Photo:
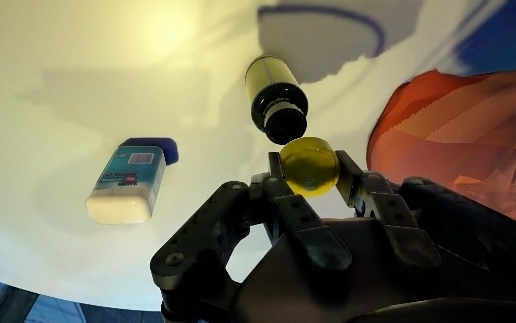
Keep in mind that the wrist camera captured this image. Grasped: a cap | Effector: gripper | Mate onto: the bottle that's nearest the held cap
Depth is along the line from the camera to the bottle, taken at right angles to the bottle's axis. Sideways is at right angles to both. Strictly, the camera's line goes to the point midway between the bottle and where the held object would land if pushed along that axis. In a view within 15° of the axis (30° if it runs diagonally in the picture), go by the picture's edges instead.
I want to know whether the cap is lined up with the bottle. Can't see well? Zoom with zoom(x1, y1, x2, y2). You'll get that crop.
zoom(250, 80, 370, 200)
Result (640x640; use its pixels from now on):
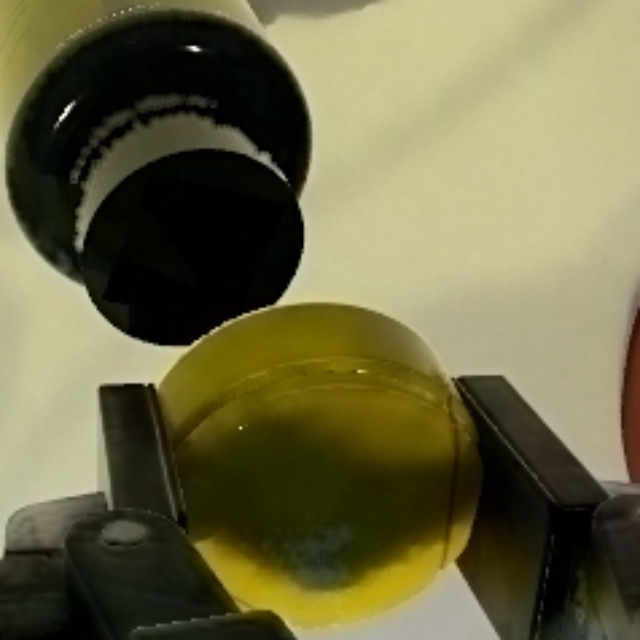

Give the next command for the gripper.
Tilt the cap's back end 4 degrees right, pivoting on its leading end. Shift the cap 4 mm left and 10 mm towards the camera. Then slide it straight on.

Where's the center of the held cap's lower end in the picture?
(295, 430)

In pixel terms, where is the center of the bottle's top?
(192, 252)

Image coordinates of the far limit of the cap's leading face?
(335, 532)

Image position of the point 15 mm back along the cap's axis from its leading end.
(318, 510)

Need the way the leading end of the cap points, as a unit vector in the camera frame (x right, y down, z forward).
[-0.03, -0.64, 0.77]

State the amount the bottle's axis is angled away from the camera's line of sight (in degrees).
33 degrees

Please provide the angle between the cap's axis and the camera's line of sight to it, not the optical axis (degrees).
41 degrees

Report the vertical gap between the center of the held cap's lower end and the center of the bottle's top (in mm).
33 mm

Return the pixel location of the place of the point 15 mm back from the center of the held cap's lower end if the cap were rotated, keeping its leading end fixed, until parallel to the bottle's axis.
(327, 507)

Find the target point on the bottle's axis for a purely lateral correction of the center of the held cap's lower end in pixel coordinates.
(244, 387)

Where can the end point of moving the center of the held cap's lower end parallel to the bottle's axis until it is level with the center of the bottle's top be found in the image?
(238, 292)

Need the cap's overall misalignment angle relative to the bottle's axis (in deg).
4 degrees
